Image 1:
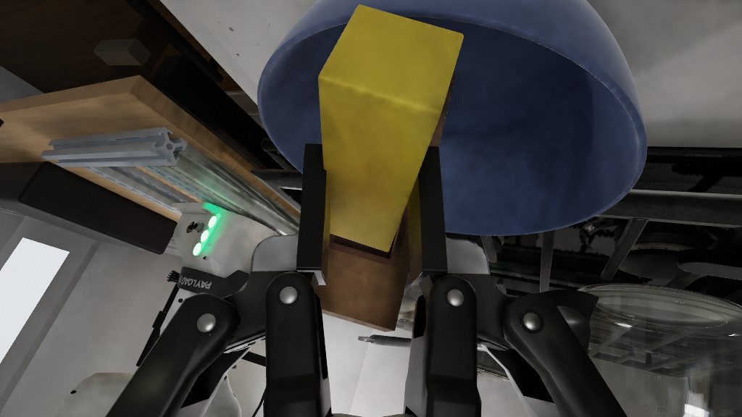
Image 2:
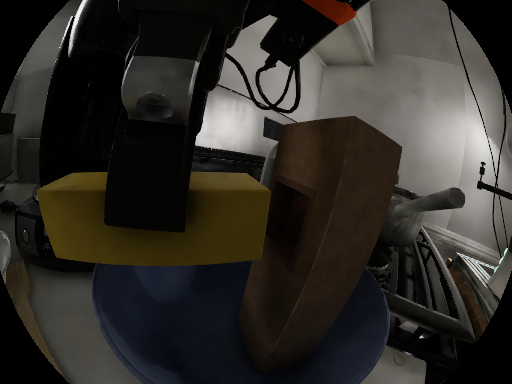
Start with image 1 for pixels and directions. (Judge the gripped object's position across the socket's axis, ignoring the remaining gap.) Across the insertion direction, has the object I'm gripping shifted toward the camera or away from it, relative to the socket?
It has shifted toward the camera.
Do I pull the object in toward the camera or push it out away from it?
Push it out away from the camera, 2.3 mm.
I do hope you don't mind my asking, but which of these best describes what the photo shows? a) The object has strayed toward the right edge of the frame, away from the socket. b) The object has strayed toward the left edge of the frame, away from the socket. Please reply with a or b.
b
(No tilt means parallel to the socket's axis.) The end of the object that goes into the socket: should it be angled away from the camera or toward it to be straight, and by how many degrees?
Away from the camera, 7°
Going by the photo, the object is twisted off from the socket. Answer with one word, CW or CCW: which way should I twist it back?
CCW
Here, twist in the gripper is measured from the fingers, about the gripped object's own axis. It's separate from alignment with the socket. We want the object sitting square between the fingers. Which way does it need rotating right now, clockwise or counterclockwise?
It needs rotating counterclockwise, by 18°.
